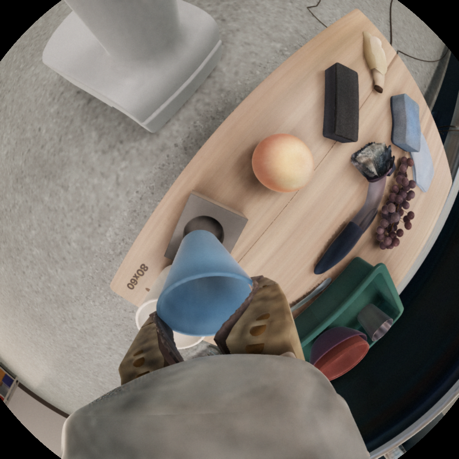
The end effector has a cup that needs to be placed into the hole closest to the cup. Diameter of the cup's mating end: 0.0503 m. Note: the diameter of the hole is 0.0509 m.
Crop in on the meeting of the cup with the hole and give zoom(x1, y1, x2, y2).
zoom(80, 190, 260, 370)
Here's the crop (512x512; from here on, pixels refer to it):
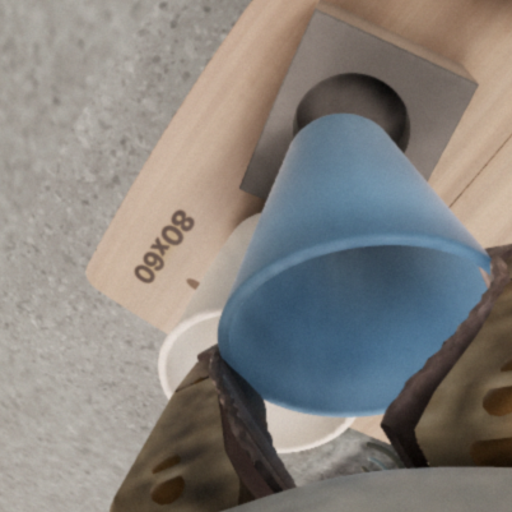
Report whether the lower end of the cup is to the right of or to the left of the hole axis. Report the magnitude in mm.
4.5 mm left
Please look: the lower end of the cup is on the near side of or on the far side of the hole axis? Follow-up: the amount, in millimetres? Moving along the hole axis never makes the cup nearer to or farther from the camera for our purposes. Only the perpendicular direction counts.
4.3 mm to the far side
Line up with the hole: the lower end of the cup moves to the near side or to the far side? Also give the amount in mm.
4.3 mm to the near side
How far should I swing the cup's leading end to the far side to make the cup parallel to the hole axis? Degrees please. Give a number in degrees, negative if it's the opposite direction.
13
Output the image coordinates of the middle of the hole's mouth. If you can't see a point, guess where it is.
(351, 130)
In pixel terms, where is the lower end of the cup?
(340, 156)
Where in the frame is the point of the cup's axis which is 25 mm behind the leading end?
(346, 195)
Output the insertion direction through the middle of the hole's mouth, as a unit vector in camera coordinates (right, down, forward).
[-0.13, -0.31, 0.94]
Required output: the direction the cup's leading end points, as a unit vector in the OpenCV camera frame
[-0.21, -0.51, 0.84]
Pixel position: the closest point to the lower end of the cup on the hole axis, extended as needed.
(351, 146)
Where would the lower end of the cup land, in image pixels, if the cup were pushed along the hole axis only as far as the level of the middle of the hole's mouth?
(340, 140)
